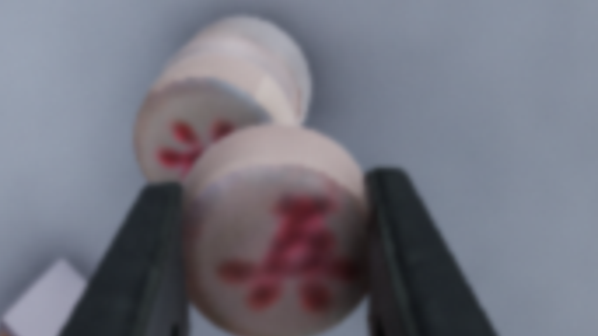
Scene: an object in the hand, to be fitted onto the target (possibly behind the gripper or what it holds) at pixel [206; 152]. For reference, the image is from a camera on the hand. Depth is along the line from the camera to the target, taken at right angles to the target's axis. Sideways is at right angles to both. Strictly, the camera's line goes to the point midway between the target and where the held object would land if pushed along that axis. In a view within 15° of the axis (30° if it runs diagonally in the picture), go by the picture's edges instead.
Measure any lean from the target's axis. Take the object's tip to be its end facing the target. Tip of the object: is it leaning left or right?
Left.
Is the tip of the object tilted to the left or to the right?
The tip is tilted to the left.
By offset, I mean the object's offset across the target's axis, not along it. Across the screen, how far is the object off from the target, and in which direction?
12.4 mm to the right
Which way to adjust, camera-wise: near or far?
Far.
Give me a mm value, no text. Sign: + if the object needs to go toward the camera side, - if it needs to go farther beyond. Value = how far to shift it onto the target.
-7.4
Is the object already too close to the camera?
Yes
